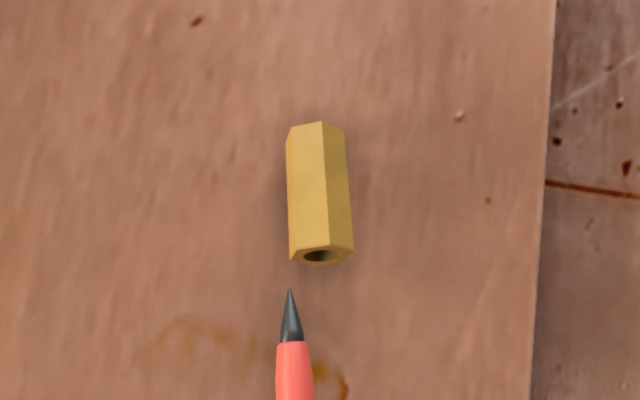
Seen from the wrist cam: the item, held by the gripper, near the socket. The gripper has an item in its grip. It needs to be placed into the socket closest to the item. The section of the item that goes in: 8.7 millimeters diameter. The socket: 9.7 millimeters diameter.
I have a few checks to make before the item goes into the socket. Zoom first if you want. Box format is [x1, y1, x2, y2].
[180, 140, 440, 400]
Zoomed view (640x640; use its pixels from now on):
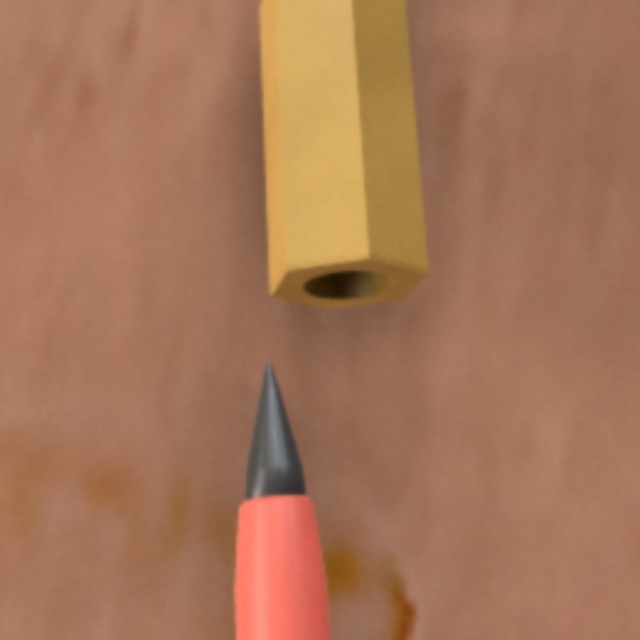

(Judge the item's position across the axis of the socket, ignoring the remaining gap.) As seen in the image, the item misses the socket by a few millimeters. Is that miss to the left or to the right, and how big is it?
To the left, 8.7 mm

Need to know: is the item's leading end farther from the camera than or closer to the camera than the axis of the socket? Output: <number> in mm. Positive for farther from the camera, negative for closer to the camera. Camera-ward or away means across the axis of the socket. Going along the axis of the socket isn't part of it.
-4.0

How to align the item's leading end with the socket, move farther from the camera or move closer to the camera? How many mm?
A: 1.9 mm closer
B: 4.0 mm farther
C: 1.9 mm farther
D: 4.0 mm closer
B
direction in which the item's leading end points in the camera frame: [-0.08, -0.92, 0.39]
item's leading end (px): (268, 365)

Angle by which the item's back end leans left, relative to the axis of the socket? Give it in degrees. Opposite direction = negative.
-1
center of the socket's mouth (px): (348, 285)
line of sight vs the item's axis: 76°
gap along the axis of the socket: 9.4 mm
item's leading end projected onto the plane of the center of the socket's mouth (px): (265, 278)
